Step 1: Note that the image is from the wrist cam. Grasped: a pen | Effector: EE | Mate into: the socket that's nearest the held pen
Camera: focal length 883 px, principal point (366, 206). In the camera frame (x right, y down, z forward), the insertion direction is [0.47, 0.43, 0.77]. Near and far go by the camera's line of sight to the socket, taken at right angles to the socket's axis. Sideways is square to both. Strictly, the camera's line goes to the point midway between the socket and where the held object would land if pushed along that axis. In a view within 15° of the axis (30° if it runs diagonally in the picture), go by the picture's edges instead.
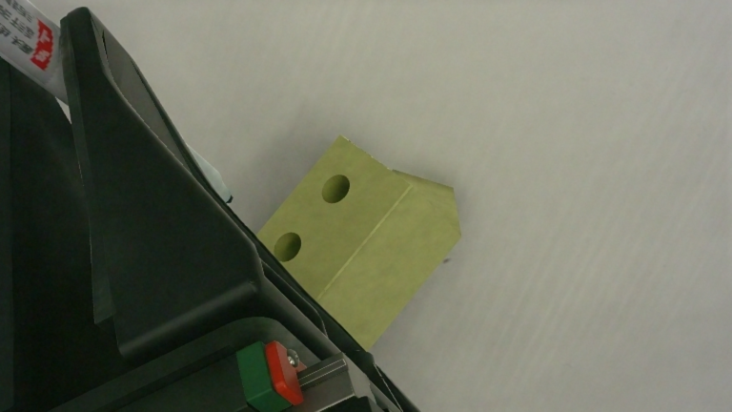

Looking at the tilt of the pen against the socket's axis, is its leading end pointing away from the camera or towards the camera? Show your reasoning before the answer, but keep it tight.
If it were straight, the pen would be seen about 46° from end-on
It's seen about 34° from end-on
Its tail end leans 46 - 34 = 12° towards the camera, so its leading end points away from the camera
So: away
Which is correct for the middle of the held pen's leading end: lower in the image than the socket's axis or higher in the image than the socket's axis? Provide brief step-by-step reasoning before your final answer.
Leading end at (229, 201), socket at (287, 246)
Gap along the axis ≈ 29.2 mm
Pushed straight in, it lands at (289, 245)
Its miss has a component of 2.4 px up in the image
Scale that way ≈ 3.5 px/mm
Offset = 2.4 / 3.5 = 0.7 mm
So: higher
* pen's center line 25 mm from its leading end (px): (183, 163)
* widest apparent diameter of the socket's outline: 33 px
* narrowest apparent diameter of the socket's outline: 24 px
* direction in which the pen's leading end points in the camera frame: [0.30, 0.35, 0.89]
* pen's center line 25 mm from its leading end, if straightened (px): (168, 155)
